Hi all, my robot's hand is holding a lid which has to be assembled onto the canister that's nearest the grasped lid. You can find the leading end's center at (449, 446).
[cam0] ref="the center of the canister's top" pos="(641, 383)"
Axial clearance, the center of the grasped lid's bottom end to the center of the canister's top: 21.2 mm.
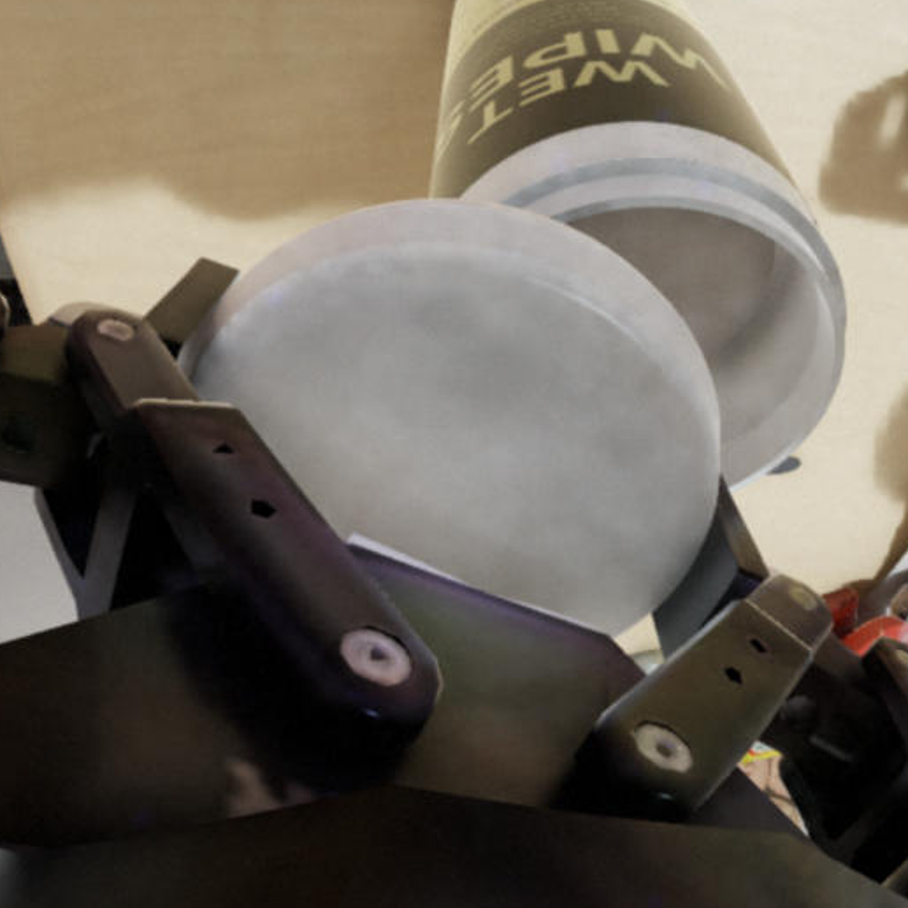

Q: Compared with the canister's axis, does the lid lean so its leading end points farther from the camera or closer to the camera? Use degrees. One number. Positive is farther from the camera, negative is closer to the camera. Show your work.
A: If it were straight, the lid would be seen about 46° from end-on
It's seen about 36° from end-on
Its rear end leans 46 - 36 = 10° closer to the camera, so its leading end points farther from the camera
Answer: 10
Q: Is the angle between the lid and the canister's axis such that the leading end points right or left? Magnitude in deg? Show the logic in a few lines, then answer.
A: Leading end at (449, 446)
10 mm back along its center line: (444, 484)
If it were straight, that would be at (447, 492)
The difference has a component of 1.0 px left
At about 6.52 px/mm, that's 1.0 / 6.52 = 0.2 mm
Its rear end leans asin(0.2 / 10) = 1° that way, so its leading end points right
Answer: right, 1 degree
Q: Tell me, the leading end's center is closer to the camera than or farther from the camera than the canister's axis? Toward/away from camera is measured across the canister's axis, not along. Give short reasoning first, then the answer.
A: Leading end at (449, 446), canister at (641, 383)
Gap along the axis ≈ 21.2 mm
Pushed straight on, it lands at (455, 360)
Its miss has a component of 33.0 px closer to the camera
Scale that way ≈ 4.19 px/mm
Offset = 33.0 / 4.19 = 7.9 mm
Answer: closer
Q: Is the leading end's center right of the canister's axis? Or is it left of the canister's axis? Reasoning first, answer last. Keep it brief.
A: Leading end at (449, 446), canister at (641, 383)
Gap along the axis ≈ 21.2 mm
Pushed straight on, it lands at (455, 360)
Its miss has a component of 185.5 px left
Scale that way ≈ 5.56 px/mm
Offset = 185.5 / 5.56 = 33.4 mm
Answer: left
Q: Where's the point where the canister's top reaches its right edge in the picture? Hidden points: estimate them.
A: (845, 373)
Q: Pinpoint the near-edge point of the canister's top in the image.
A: (646, 195)
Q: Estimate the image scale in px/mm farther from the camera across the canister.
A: 4.1
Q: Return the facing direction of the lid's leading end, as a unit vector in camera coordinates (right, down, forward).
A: [0.04, -0.59, 0.81]
